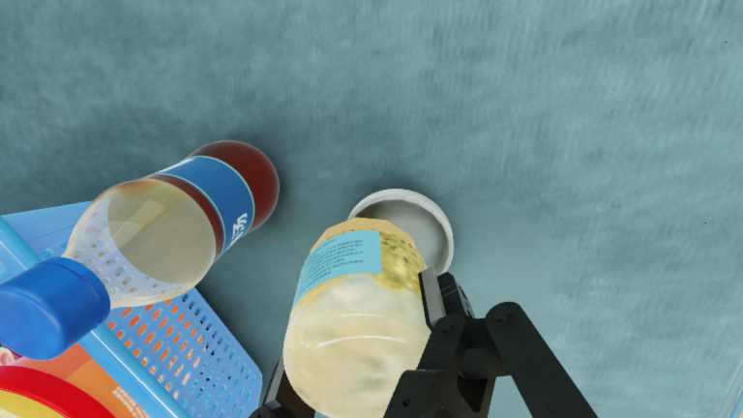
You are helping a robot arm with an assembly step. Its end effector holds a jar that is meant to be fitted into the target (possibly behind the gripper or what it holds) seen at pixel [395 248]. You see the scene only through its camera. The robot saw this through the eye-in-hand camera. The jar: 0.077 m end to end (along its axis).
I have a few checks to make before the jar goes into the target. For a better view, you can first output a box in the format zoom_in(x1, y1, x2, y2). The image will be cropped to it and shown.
zoom_in(220, 120, 510, 410)
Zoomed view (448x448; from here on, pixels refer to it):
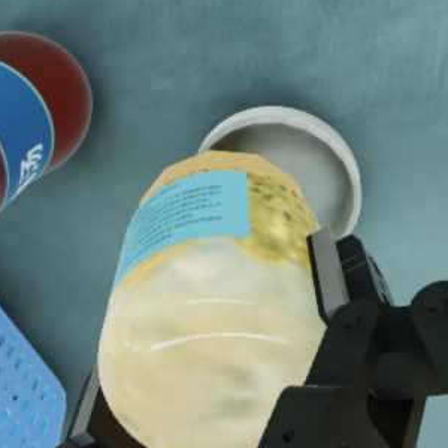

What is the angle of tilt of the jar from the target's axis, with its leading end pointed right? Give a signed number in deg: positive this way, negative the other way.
-10

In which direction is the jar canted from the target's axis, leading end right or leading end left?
left

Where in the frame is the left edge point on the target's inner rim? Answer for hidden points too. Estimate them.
(194, 176)

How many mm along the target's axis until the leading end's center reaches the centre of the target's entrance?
27 mm

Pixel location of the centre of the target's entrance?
(271, 197)

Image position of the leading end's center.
(224, 227)

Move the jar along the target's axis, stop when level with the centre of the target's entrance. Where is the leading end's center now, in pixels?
(235, 193)

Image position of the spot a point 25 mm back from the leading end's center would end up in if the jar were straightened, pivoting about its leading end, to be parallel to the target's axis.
(211, 266)

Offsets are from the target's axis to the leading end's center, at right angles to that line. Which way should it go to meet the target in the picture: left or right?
Right

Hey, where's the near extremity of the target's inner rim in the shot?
(292, 125)

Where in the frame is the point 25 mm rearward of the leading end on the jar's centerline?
(224, 270)
